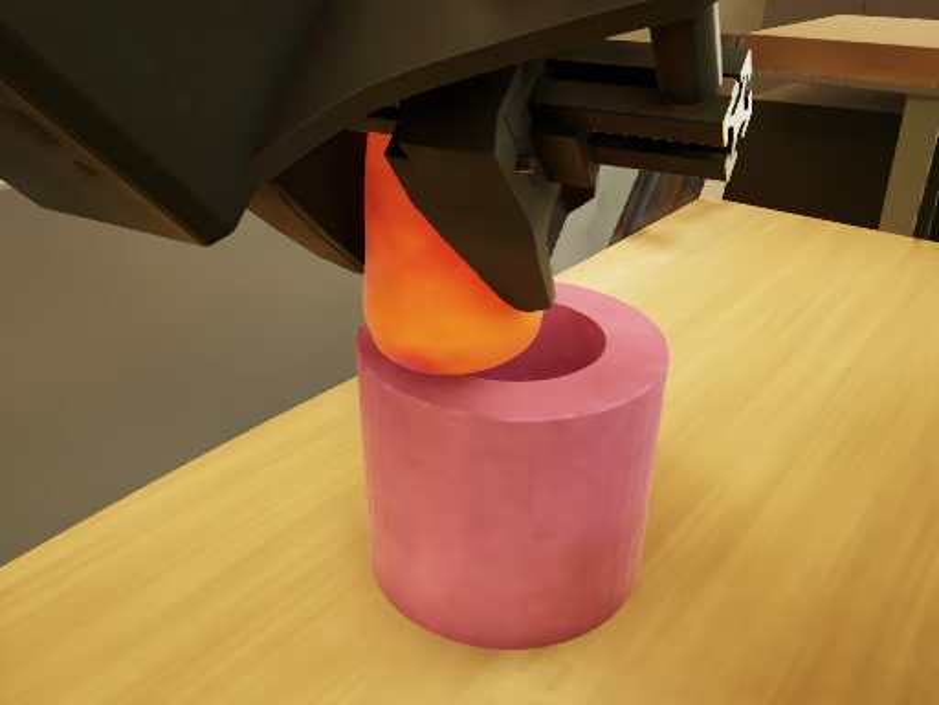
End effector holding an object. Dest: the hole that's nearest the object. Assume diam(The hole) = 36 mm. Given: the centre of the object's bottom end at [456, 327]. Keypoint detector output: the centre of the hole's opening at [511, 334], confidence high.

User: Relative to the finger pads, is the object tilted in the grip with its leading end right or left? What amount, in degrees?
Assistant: 1° left
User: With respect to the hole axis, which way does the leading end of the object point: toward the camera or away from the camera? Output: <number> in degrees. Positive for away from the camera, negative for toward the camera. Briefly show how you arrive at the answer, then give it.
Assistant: Leading end at [456, 327]
10 mm back along its center line: [452, 281]
If it were straight, that would be at [456, 277]
The difference has a component of 3.6 px toward the camera
At about 2.13 px/mm, that's 3.6 / 2.13 = 1.7 mm
Its rear end leans asin(1.7 / 10) = 10° that way, so its leading end points away from the camera
=> 10
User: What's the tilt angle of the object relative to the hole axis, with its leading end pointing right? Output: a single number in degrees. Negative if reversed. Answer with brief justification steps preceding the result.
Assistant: Leading end at [456, 327]
10 mm back along its center line: [452, 281]
If it were straight, that would be at [456, 277]
The difference has a component of 3.4 px left
At about 5.53 px/mm, that's 3.4 / 5.53 = 0.6 mm
Its rear end leans asin(0.6 / 10) = 3° that way, so its leading end points right
=> 3
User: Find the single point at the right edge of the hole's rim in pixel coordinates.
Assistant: [605, 336]
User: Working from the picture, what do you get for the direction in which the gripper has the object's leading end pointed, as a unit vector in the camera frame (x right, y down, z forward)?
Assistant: [0.06, 0.79, 0.60]
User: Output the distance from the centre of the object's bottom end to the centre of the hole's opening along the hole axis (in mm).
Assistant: 2.6
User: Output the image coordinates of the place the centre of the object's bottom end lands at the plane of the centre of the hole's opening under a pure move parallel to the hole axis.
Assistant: [456, 339]
